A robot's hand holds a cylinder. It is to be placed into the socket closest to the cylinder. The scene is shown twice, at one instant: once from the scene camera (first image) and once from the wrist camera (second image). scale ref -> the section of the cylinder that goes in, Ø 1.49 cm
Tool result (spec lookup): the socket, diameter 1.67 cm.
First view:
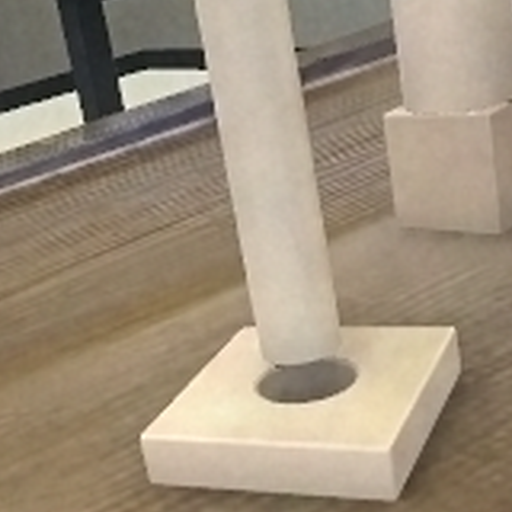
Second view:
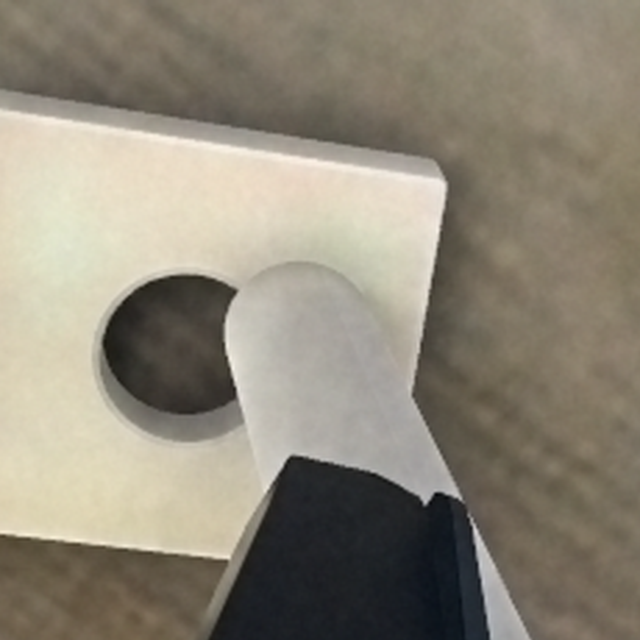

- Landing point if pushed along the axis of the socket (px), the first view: (302, 353)
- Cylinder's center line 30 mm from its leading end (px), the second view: (326, 423)
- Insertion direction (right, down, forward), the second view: [-0.17, -0.40, 0.90]

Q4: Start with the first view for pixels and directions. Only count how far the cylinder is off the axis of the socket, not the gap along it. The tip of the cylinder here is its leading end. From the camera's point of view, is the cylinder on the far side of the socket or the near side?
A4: The far side

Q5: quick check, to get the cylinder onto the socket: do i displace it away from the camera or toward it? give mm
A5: toward the camera, 11.4 mm
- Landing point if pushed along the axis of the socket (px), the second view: (298, 330)

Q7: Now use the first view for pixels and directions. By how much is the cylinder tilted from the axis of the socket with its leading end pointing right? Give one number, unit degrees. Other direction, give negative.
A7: 0
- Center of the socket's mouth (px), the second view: (187, 359)
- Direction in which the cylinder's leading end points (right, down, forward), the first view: [0.20, 0.92, 0.34]
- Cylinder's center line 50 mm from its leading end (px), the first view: (253, 75)

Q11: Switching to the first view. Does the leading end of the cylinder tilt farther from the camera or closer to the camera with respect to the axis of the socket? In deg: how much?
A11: Closer, 1°

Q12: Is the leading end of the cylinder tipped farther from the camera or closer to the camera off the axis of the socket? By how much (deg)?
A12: Closer, 1°
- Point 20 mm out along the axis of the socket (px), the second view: (193, 422)
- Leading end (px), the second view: (299, 333)
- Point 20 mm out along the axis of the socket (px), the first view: (288, 271)
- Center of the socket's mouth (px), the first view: (306, 379)
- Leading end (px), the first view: (301, 348)

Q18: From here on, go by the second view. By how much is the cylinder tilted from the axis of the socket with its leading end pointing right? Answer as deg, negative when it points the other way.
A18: -1
